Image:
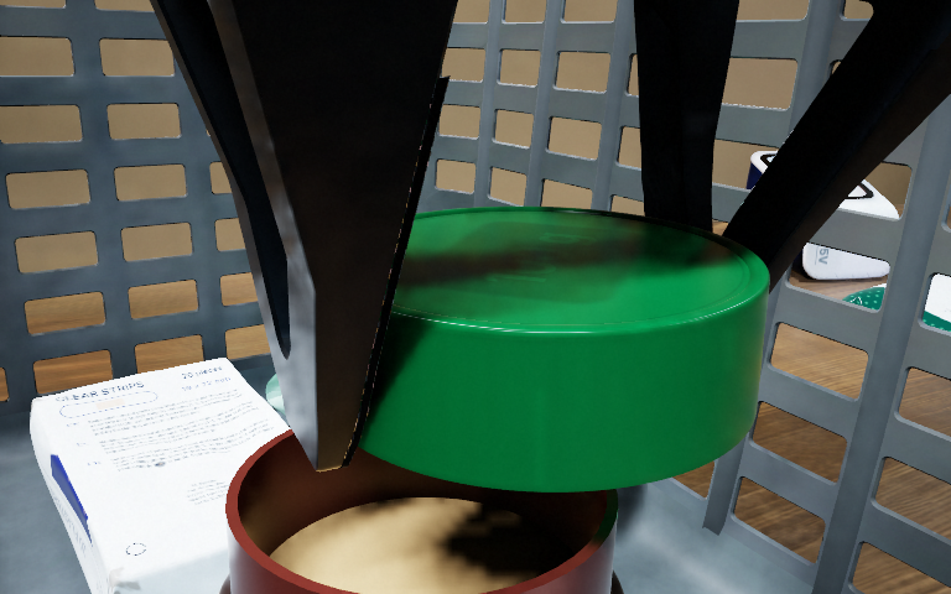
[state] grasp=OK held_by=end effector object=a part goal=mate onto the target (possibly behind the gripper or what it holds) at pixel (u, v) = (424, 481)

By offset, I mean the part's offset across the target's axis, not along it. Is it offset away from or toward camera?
Away

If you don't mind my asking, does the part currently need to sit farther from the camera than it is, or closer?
closer

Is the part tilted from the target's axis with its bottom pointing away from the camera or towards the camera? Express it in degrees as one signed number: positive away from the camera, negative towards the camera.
1

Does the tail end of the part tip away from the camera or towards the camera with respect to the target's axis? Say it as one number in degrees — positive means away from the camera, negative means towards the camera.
-1

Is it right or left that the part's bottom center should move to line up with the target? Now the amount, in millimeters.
Left, 16.4 mm

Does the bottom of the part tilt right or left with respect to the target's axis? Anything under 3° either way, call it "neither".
neither

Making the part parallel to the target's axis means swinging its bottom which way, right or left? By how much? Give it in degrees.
Left, 1°

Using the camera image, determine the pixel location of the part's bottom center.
(533,376)

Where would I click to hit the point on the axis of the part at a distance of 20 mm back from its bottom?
(537,255)

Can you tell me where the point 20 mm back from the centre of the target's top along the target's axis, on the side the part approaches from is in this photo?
(426,360)

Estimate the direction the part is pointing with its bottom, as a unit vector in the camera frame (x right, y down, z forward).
[-0.01, 0.95, 0.32]

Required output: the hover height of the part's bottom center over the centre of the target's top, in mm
14.7 mm

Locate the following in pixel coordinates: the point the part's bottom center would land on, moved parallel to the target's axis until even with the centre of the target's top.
(528,459)
